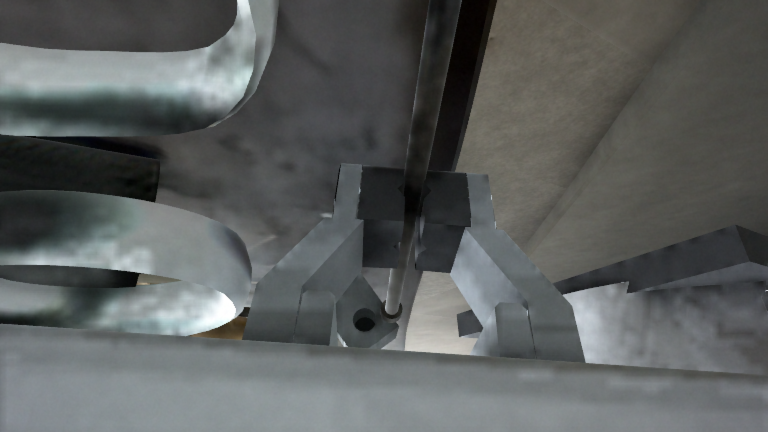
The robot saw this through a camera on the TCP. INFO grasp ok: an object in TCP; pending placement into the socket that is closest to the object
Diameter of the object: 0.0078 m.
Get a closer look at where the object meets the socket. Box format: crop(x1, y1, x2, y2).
crop(340, 250, 450, 360)
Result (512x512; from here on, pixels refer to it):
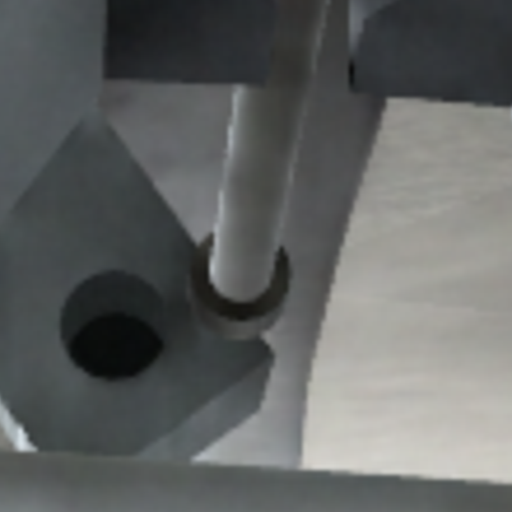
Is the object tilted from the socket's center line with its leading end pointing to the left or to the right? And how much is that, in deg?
1° left
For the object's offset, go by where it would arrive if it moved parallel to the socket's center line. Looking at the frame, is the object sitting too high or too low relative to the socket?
Too high
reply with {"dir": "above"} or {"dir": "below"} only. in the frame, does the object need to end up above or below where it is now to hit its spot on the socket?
{"dir": "below"}
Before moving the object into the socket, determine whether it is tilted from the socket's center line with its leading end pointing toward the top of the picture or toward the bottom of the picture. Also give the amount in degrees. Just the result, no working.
8° down
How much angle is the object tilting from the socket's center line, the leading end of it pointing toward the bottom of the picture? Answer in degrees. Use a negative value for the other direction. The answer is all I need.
+8
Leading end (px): (237, 291)
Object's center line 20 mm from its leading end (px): (255, 190)
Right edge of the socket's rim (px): (169, 325)
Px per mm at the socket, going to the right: 12.5
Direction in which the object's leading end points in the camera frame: [-0.05, 0.54, 0.84]
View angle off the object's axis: 21°
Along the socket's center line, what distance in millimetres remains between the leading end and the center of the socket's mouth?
Unclear when looking along the axis: roughly 0 to 7 mm. A look from the side would help.
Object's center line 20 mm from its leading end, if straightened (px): (249, 229)
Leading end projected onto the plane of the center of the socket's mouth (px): (235, 301)
